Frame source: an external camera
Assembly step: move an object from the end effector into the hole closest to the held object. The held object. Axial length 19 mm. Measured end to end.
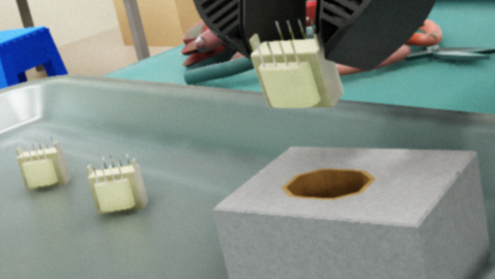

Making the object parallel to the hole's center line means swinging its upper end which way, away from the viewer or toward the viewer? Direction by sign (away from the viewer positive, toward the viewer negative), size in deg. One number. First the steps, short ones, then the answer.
Leading end at (305, 100)
10 mm back along its center line: (293, 63)
If it were straight, that would be at (297, 60)
The difference has a component of 1.9 px toward the viewer
At about 1.04 px/mm, that's 1.9 / 1.04 = 1.8 mm
Its upper end leans asin(1.8 / 10) = 10° that way, so its leading end points away from the viewer
Final answer: 10
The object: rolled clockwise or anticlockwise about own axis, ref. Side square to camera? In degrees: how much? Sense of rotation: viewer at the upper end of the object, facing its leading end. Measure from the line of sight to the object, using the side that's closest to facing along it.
34° clockwise
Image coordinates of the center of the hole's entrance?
(327, 183)
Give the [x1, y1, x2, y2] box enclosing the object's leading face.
[267, 92, 345, 108]
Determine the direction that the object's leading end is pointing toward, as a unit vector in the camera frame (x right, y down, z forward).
[0.32, 0.85, 0.42]
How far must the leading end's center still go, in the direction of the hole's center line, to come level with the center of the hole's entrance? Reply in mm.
21.8 mm
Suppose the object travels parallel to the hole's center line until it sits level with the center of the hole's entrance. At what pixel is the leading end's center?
(322, 186)
